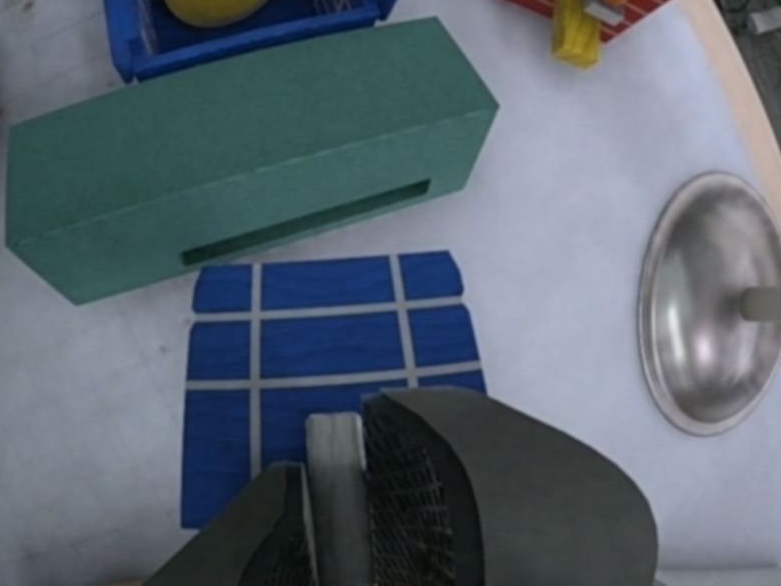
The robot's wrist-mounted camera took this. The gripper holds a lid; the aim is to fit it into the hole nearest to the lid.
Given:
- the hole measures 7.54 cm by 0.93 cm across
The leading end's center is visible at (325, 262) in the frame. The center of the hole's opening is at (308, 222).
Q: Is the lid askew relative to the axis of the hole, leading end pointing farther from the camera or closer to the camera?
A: Farther
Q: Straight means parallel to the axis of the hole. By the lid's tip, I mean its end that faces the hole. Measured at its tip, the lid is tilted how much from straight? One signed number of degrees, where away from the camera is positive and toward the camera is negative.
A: +13°
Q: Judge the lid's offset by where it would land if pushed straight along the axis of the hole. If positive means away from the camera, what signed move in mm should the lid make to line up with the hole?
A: +1.9 mm
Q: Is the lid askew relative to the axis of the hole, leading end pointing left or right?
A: Right
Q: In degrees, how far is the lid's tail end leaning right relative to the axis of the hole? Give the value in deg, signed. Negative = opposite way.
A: -14
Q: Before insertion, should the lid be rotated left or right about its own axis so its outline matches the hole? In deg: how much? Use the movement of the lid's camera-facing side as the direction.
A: 1° right
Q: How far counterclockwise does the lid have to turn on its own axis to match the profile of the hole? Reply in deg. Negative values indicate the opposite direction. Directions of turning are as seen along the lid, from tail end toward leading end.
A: -1
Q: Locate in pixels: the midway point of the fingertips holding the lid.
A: (336, 471)
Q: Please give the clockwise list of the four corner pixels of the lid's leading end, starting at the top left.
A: (200, 265), (450, 248), (448, 256), (203, 273)
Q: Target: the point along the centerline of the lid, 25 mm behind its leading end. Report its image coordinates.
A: (331, 348)
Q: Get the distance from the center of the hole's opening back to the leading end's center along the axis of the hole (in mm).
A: 13.9
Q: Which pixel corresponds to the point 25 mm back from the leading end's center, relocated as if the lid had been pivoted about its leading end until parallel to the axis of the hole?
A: (358, 348)
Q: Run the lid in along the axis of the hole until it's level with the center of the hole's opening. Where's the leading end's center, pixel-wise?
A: (308, 218)
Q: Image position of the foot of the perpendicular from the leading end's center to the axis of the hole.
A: (325, 265)
